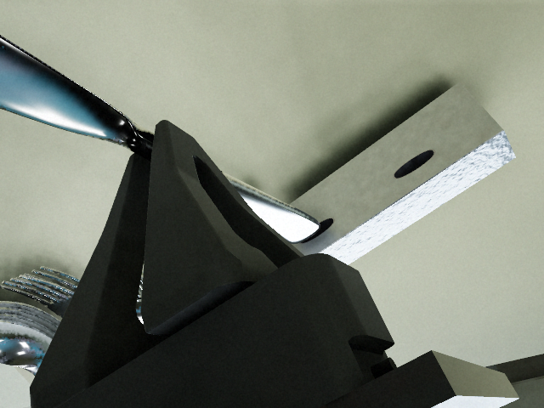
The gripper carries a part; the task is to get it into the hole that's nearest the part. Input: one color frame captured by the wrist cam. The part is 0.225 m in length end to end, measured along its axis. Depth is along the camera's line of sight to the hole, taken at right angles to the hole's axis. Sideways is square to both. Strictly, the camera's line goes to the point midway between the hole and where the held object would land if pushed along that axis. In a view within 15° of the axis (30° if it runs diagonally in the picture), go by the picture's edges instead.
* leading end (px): (309, 236)
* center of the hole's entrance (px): (316, 230)
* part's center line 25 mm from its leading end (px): (283, 221)
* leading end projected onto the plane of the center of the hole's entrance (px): (309, 236)
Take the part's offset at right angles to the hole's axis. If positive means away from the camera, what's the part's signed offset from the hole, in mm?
+1.5 mm
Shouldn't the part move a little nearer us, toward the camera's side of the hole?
Yes
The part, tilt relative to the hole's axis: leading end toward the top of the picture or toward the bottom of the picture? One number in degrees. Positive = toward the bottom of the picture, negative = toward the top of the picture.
-2
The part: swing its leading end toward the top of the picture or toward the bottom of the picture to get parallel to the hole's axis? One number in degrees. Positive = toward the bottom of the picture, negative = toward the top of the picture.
2
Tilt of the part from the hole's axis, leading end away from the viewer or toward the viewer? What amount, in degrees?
5° away
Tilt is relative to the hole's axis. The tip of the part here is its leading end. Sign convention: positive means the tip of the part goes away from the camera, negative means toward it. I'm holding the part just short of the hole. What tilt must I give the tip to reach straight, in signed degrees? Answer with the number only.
-5
